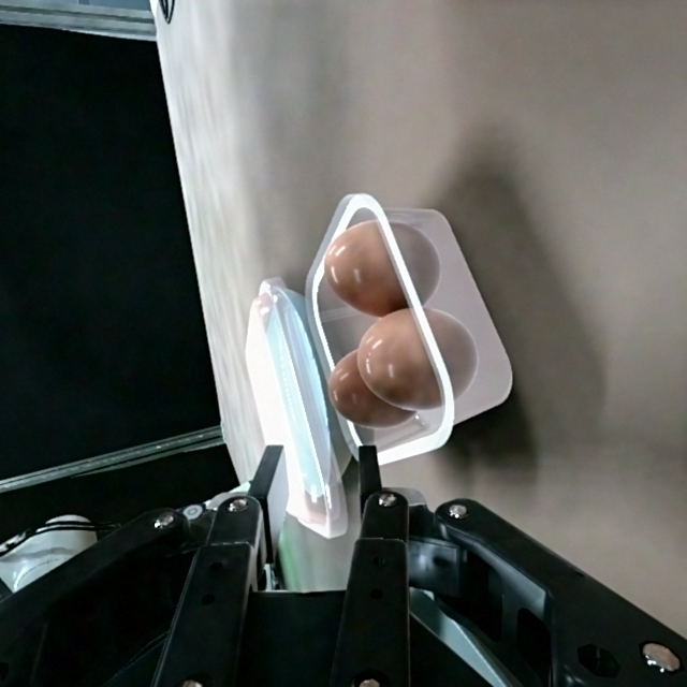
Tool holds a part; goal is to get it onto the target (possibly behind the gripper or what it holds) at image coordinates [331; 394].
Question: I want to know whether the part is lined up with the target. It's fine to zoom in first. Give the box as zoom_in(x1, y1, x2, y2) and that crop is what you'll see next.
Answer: zoom_in(80, 240, 450, 610)
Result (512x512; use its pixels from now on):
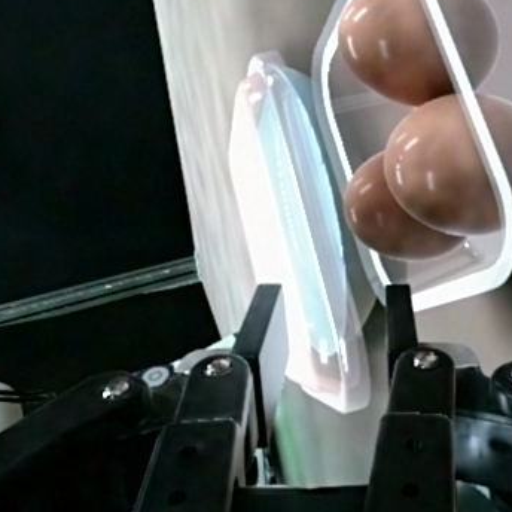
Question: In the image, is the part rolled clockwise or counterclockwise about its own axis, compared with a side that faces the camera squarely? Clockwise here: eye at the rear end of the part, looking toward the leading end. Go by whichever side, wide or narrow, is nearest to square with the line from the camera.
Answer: counterclockwise
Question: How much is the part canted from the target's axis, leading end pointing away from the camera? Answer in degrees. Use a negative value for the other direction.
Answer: -4
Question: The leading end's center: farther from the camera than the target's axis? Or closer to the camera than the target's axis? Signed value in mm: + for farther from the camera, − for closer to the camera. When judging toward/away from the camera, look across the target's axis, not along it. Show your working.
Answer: Leading end at (297, 235), target at (347, 213)
Gap along the axis ≈ 15.8 mm
Pushed straight on, it lands at (341, 223)
Its miss has a component of 8.3 px farther from the camera
Scale that way ≈ 0.96 px/mm
Offset = 8.3 / 0.96 = 8.6 mm
Final answer: 8.6
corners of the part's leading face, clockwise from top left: (276, 21), (386, 418), (312, 384), (250, 137)
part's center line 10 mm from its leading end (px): (268, 243)
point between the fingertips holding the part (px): (336, 320)
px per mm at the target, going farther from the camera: 1.0
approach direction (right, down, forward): [0.91, -0.19, 0.38]
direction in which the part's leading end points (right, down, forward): [0.93, -0.20, 0.32]
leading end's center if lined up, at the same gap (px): (302, 225)
